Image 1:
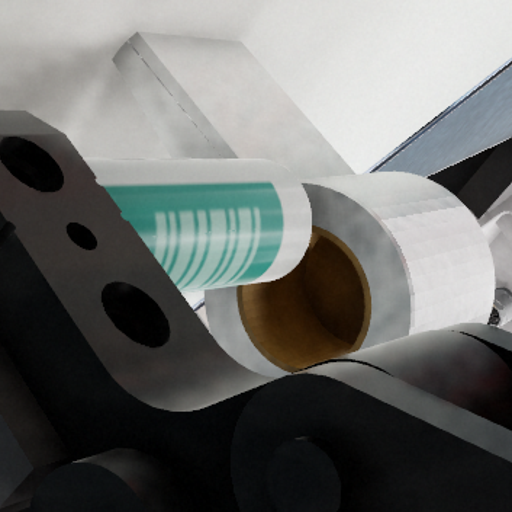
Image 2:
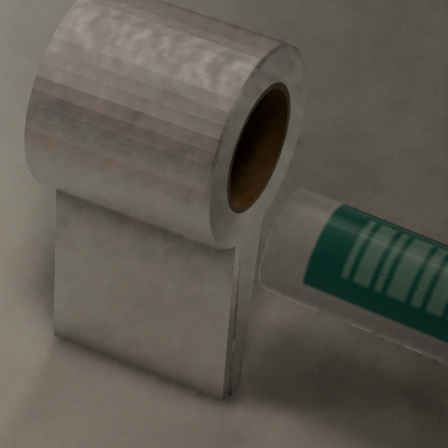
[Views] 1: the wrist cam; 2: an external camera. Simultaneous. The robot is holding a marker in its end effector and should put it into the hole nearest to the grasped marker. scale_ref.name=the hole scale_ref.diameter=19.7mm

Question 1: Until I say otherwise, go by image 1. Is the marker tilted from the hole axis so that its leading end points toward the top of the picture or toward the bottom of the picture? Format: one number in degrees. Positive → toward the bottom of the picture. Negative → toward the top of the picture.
3

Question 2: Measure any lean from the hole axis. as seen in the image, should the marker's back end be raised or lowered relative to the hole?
it should be lowered.

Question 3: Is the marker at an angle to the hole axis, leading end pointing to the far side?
no
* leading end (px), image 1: (261, 219)
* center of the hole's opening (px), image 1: (301, 299)
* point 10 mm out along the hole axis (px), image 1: (267, 308)
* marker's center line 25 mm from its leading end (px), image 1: (149, 227)
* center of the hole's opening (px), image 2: (259, 148)
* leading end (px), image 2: (281, 237)
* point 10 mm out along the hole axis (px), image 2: (316, 168)
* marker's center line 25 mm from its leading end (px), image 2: (428, 297)
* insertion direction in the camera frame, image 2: [-0.86, -0.31, 0.42]
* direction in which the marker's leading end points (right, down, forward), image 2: [-0.86, -0.35, 0.36]
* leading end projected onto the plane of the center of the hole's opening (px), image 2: (236, 220)
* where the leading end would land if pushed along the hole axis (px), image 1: (288, 215)
